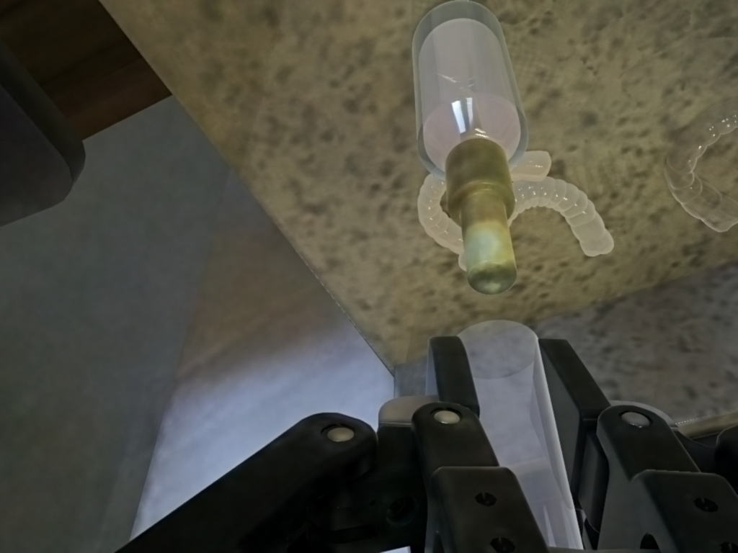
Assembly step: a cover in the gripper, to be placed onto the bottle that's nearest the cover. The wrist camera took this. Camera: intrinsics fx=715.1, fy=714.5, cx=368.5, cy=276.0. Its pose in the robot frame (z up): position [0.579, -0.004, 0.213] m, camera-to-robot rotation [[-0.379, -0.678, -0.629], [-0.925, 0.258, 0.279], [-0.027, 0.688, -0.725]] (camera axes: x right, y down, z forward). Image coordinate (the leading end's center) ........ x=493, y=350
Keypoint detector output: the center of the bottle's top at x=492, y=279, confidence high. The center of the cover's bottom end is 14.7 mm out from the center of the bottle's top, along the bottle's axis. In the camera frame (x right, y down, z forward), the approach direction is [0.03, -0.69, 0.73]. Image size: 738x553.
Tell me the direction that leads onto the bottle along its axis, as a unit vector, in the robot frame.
[0.00, 0.00, -1.00]
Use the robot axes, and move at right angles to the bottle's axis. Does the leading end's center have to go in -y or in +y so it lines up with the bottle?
-y
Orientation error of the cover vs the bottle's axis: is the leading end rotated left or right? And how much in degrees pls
left, 1°
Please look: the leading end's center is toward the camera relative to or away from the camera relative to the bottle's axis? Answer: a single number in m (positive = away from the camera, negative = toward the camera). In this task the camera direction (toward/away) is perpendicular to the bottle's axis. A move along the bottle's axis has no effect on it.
0.009
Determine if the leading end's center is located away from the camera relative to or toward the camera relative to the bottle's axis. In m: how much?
away, 0.009 m
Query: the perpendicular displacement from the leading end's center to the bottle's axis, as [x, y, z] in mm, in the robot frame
[8.5, -3.5, 0.0]
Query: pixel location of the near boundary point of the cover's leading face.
x=489, y=319
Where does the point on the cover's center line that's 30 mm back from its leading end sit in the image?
x=512, y=460
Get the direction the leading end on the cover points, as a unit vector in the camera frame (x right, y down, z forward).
[0.01, -0.67, 0.74]
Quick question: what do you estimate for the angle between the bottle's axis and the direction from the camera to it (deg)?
44°
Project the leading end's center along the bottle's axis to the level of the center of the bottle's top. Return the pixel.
x=488, y=306
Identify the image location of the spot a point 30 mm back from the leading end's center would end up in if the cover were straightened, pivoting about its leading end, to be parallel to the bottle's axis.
x=508, y=461
